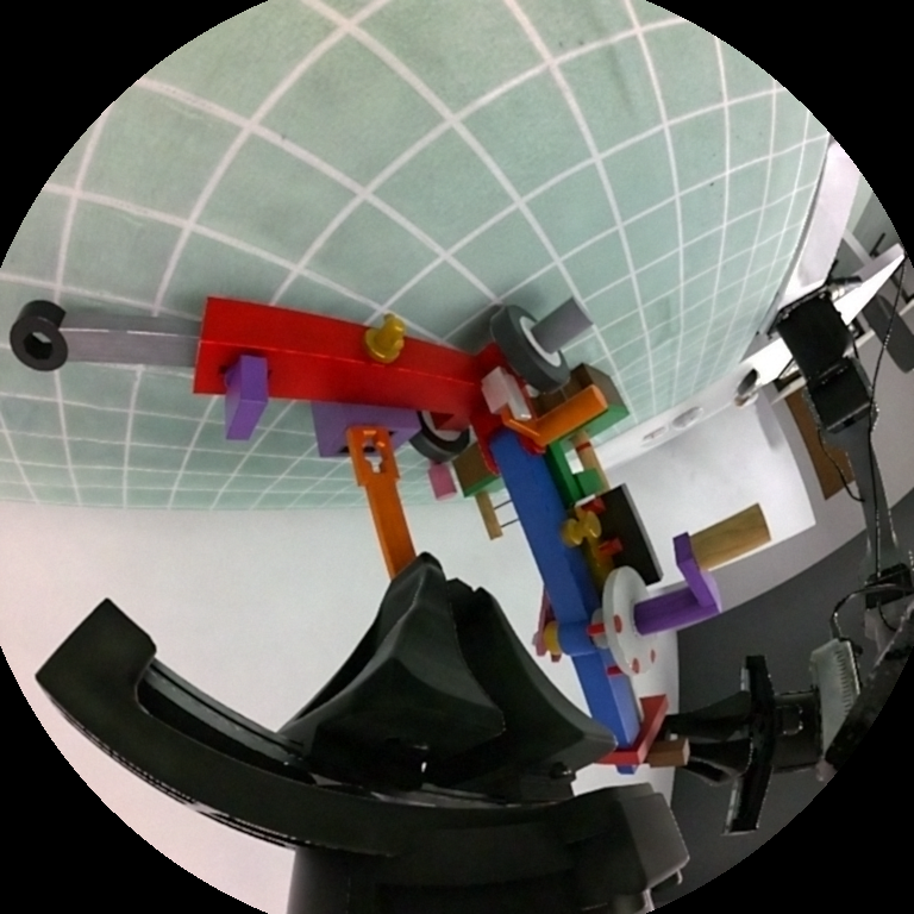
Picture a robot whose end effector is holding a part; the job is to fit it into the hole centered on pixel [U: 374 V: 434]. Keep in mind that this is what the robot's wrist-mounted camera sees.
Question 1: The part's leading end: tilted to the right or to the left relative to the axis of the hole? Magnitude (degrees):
1° right
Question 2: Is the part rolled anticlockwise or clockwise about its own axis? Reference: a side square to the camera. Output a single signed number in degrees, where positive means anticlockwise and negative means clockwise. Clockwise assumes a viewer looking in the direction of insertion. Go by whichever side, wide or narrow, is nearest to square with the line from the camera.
-30
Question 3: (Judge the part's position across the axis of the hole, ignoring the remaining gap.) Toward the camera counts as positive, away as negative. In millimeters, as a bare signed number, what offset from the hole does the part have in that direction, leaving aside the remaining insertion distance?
13.3
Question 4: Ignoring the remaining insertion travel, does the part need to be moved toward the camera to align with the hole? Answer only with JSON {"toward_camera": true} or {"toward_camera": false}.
{"toward_camera": false}
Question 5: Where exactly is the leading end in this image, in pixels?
[366, 429]
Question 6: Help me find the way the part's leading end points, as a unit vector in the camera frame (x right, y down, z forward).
[-0.31, -0.90, 0.31]
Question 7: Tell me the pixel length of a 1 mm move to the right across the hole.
2.1
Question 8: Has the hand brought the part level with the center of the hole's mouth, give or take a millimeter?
No
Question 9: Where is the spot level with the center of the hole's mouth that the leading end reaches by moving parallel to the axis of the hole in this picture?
[365, 423]
